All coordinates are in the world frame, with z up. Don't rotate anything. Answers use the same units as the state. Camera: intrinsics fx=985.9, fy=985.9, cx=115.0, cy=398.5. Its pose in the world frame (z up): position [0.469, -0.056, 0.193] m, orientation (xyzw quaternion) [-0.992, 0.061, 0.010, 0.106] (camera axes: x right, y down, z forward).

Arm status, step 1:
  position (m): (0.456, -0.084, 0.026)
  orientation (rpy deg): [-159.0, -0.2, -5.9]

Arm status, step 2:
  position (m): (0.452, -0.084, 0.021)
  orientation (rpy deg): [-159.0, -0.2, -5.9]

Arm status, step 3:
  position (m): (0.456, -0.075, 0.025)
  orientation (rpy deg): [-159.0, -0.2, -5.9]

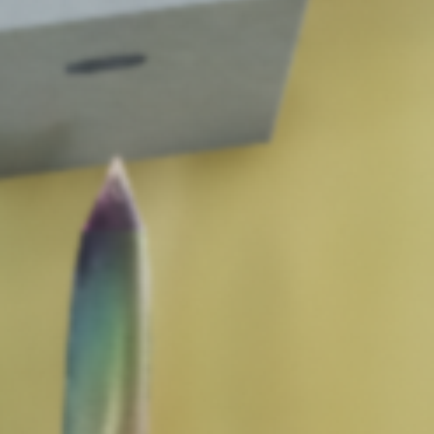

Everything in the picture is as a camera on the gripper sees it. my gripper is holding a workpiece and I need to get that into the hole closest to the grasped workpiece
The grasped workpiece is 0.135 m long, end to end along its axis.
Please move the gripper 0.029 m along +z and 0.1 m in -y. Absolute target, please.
(0.456, -0.175, 0.054)
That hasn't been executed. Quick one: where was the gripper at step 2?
(0.452, -0.084, 0.021)
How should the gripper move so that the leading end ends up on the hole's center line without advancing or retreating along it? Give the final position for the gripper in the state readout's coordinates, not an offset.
(0.456, -0.075, 0.029)
